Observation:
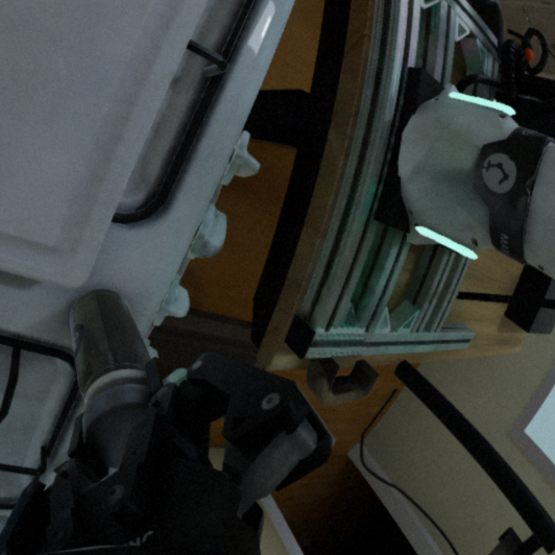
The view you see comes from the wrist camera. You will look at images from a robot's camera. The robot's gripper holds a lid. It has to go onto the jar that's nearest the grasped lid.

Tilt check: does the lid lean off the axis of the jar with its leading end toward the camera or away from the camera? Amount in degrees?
away, 5°
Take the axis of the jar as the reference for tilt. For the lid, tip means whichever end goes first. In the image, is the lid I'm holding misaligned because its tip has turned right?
Yes
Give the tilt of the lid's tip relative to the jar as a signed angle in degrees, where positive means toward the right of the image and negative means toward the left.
+3°
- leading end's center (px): (127, 419)
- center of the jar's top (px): (124, 405)
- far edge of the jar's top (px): (131, 430)
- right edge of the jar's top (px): (162, 395)
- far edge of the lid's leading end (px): (135, 448)
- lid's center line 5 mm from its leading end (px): (128, 426)
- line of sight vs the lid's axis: 42°
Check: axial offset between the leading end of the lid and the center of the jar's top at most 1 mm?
no
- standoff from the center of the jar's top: 10 mm
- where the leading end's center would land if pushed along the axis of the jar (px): (123, 406)
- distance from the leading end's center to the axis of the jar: 1 mm
